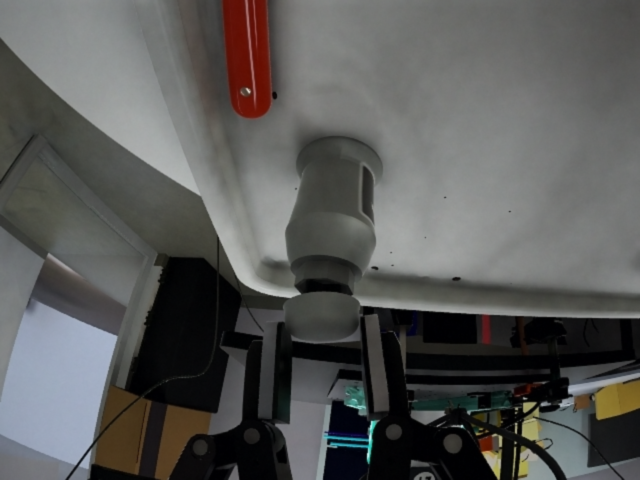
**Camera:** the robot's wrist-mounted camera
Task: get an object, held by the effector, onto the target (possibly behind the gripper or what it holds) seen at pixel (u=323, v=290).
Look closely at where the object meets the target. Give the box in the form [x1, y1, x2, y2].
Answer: [280, 240, 390, 350]
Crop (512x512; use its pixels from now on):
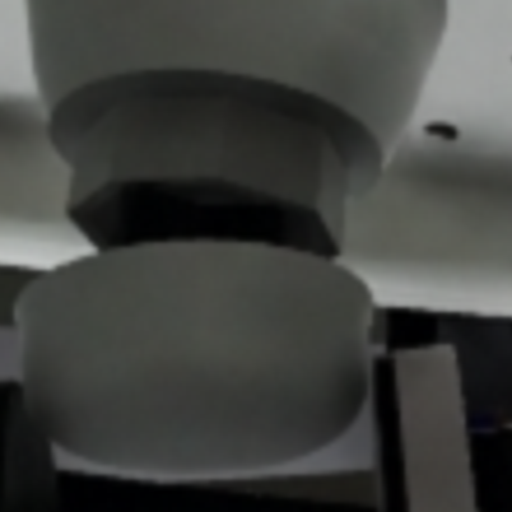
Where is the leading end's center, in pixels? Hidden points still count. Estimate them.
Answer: [194, 316]
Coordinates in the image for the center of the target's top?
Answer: [204, 234]
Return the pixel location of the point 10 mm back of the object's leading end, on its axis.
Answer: [196, 430]
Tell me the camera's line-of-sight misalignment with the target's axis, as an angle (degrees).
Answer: 68 deg
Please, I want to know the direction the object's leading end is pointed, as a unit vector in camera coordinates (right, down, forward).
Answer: [-0.02, -0.82, 0.57]
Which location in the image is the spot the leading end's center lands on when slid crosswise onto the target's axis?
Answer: [192, 322]
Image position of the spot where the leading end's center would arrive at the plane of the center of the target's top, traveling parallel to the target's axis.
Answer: [205, 227]
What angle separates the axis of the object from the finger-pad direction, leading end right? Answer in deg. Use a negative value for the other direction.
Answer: 0
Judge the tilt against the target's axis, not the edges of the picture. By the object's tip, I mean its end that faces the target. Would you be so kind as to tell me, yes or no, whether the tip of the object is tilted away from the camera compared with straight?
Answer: Yes
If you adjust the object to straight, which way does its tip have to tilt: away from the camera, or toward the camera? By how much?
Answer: Toward the camera, 3 degrees
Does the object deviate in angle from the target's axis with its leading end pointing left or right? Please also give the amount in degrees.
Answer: Left, 8 deg
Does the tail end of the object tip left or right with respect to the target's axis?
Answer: Right
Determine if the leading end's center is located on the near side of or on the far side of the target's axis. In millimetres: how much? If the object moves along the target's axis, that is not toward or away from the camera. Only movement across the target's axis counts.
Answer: Near side, 1.5 mm
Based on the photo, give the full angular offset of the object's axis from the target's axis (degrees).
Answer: 9 deg
